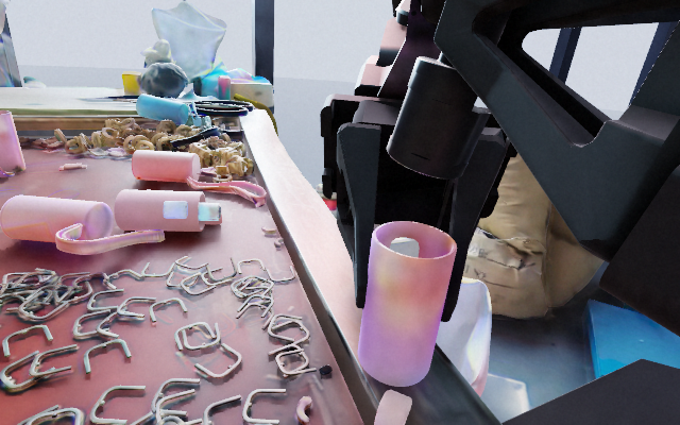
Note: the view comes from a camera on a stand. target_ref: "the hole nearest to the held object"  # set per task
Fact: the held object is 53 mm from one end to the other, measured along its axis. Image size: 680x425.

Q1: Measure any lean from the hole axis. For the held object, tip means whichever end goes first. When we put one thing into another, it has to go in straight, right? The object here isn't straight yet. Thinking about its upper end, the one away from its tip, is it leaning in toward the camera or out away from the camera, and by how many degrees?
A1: In toward the camera, 2.2 degrees.
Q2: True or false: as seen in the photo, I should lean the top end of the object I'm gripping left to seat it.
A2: True
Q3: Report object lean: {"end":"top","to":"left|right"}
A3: {"end":"top","to":"right"}
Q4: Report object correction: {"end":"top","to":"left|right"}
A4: {"end":"top","to":"left"}
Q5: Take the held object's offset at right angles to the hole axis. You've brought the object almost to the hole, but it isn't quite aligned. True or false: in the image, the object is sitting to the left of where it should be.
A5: True
